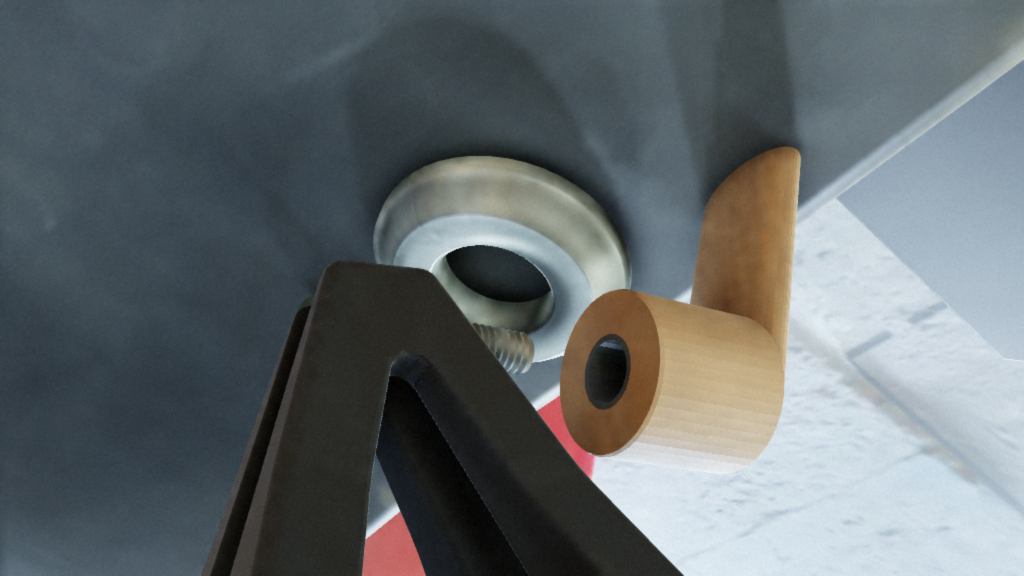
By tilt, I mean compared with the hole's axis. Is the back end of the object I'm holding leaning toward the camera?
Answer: No.
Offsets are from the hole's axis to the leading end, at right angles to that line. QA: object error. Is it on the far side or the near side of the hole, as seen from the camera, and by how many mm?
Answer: Far side, 7.7 mm
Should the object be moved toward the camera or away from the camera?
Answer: toward the camera
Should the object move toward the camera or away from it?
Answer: toward
